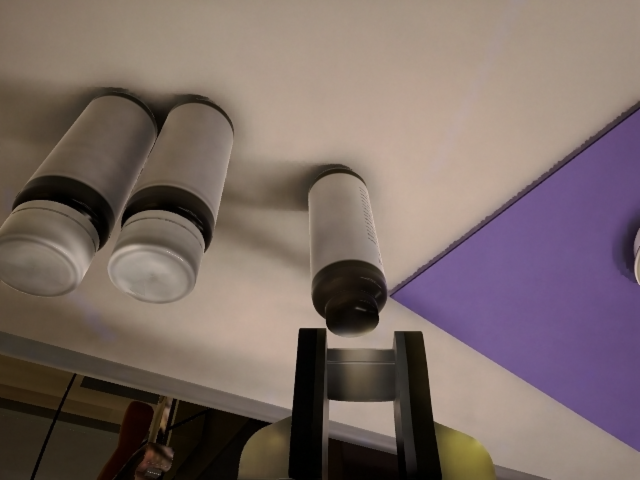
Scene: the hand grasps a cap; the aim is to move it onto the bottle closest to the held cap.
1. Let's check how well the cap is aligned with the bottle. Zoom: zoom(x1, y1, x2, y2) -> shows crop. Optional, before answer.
zoom(280, 300, 440, 460)
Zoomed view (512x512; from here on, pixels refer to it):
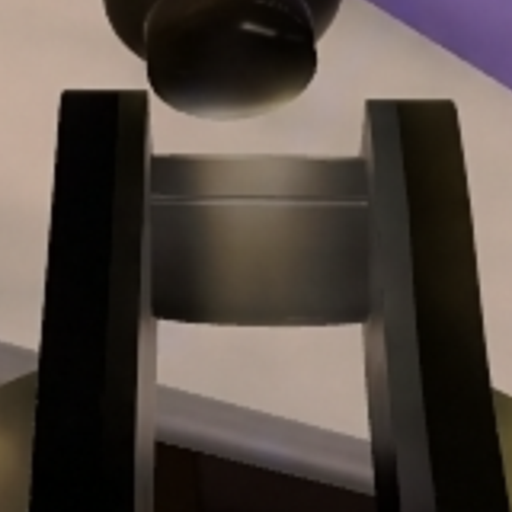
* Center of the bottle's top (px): [232, 67]
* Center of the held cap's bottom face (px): [260, 156]
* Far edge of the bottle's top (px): [238, 120]
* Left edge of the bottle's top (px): [146, 76]
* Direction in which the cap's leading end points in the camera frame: [0.01, -0.97, 0.24]
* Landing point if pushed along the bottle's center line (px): [249, 70]
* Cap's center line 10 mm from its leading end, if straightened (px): [272, 255]

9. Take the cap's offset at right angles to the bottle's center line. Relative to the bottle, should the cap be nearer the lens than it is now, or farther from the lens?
Nearer

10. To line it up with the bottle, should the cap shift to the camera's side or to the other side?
the camera's side

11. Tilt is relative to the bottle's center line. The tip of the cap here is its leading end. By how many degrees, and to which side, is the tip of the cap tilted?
6° to the right

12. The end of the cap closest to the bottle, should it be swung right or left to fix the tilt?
It should be swung left.

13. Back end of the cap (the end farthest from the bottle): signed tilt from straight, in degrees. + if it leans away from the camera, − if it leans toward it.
35°

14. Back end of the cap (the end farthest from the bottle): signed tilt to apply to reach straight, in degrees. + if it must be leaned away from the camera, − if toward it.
-35°

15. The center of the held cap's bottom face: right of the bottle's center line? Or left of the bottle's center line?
Right
